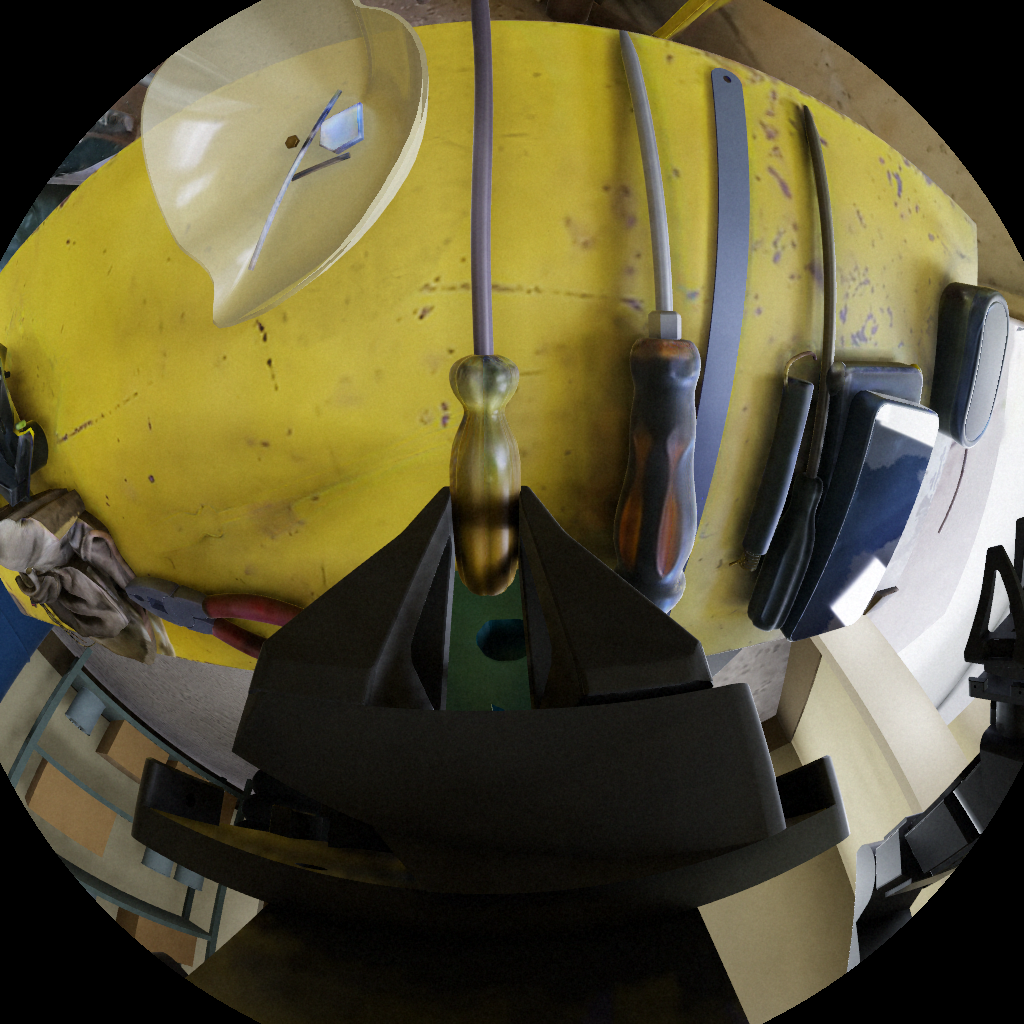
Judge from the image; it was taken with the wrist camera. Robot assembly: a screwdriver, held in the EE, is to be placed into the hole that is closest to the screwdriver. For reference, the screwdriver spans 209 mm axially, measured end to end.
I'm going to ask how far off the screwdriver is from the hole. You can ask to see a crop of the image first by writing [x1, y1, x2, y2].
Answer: [240, 300, 660, 720]
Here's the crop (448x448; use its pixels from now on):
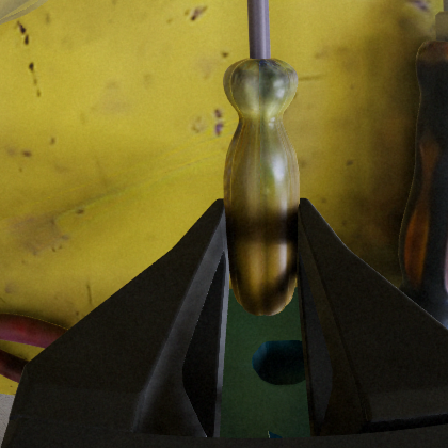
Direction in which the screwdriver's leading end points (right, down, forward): [0.01, 0.90, 0.44]

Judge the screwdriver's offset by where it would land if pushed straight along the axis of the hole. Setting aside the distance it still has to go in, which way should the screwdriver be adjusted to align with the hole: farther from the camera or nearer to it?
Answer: Farther

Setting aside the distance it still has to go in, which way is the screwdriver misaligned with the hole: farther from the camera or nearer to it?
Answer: Nearer
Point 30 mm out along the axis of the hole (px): (282, 296)

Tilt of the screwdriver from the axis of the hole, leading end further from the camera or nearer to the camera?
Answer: Nearer
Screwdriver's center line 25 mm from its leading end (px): (261, 232)
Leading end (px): (264, 305)
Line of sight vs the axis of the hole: 41.4 degrees
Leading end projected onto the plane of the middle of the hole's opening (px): (268, 367)
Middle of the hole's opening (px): (284, 360)

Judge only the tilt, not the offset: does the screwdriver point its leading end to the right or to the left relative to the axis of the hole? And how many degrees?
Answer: 0.4 degrees left
